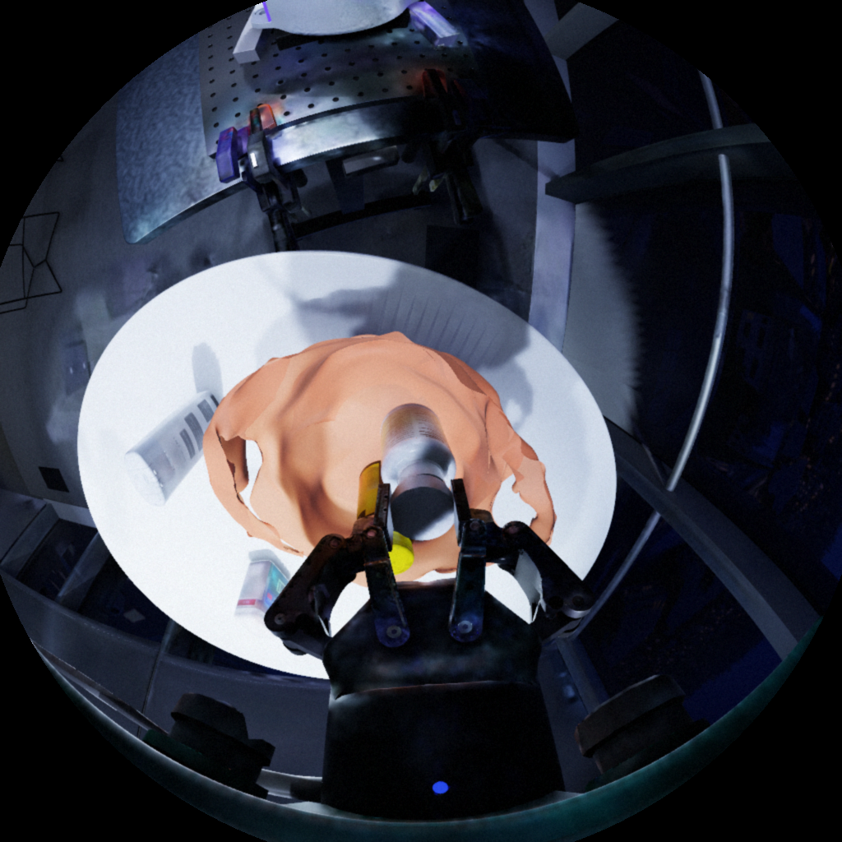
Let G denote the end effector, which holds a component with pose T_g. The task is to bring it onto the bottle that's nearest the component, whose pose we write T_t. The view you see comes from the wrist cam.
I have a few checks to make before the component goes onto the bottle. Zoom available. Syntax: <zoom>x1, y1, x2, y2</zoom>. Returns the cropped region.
<zoom>340, 430, 460, 550</zoom>
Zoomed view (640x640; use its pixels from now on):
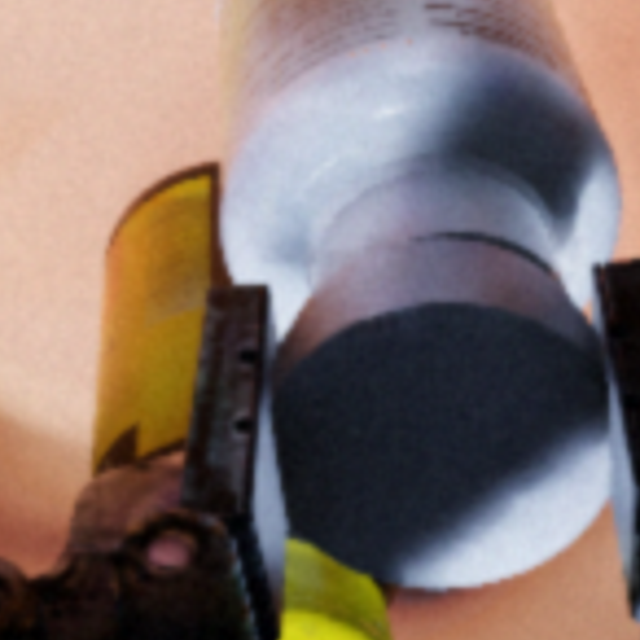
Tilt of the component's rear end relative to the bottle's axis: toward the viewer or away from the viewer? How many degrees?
toward, 8 deg
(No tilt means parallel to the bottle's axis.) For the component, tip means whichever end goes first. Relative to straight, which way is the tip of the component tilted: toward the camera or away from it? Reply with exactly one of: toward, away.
away
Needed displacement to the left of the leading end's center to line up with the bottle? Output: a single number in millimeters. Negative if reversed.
-1.8
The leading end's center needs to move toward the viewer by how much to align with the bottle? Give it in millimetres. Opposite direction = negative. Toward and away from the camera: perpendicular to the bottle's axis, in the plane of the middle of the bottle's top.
-6.1
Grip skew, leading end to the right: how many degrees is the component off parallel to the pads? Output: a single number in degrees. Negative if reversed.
0
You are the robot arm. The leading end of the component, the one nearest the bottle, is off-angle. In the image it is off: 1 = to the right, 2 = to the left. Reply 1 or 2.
1
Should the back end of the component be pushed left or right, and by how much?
Right, 4°
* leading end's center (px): [438, 373]
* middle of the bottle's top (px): [446, 335]
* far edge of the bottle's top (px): [464, 426]
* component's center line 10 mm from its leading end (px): [441, 421]
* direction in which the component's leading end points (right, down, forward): [-0.03, -0.33, 0.95]
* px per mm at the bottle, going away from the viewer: 6.0
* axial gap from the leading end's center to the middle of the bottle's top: 14.0 mm
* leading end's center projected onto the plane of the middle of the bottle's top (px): [424, 301]
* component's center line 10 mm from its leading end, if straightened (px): [449, 429]
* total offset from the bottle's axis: 6.4 mm
